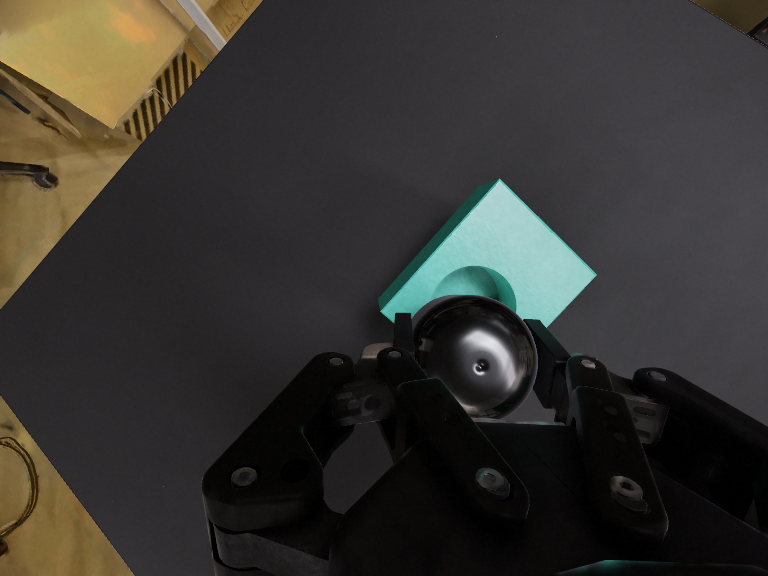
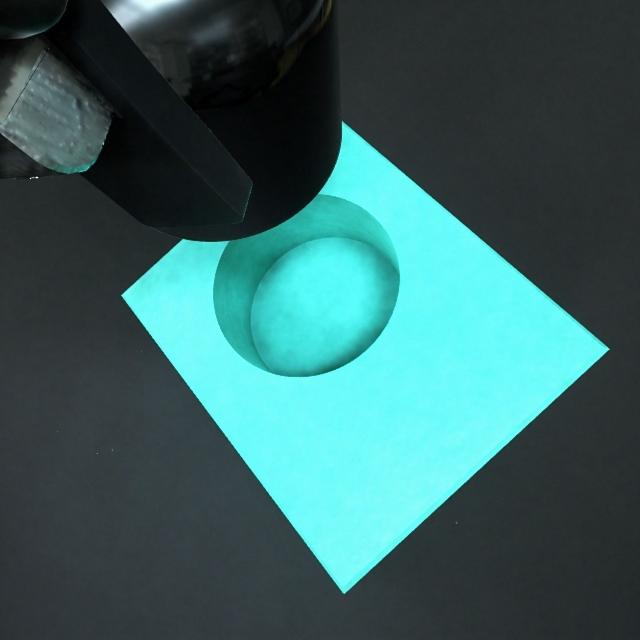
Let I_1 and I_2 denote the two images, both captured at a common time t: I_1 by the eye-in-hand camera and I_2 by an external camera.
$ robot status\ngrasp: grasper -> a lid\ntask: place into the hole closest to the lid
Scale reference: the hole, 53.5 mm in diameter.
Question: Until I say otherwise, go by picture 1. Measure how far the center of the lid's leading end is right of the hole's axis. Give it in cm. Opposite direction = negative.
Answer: -2.0
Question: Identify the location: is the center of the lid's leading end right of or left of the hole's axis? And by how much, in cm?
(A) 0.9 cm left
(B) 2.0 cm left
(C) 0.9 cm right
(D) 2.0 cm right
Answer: B
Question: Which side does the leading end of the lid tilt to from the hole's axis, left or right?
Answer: right
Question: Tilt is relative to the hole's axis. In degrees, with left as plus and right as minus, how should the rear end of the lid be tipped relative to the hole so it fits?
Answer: -4°
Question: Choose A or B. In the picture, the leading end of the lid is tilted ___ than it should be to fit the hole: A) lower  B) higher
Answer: A
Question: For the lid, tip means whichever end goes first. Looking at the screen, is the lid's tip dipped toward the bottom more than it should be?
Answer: Yes
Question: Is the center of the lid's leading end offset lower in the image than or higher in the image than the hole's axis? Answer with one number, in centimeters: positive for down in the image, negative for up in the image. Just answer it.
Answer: 1.0
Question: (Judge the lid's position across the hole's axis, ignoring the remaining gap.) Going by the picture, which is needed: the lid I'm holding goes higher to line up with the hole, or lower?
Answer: higher
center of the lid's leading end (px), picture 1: (456, 347)
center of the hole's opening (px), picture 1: (473, 309)
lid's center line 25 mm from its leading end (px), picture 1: (466, 355)
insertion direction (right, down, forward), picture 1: [-0.05, -0.15, 0.99]
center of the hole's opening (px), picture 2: (302, 281)
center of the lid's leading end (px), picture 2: (222, 134)
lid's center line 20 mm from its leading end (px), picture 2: (197, 62)
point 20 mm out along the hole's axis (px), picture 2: (280, 253)
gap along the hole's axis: 3.9 cm
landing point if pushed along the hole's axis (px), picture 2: (277, 215)
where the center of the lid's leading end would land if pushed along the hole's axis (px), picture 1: (440, 327)
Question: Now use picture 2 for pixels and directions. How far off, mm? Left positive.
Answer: 8 mm
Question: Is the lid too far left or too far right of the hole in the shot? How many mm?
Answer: Left, 8 mm
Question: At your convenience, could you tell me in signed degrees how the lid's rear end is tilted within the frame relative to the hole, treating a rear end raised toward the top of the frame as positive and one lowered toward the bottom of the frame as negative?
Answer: +3°
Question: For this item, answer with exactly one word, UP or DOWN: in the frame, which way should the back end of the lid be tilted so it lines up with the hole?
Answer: DOWN
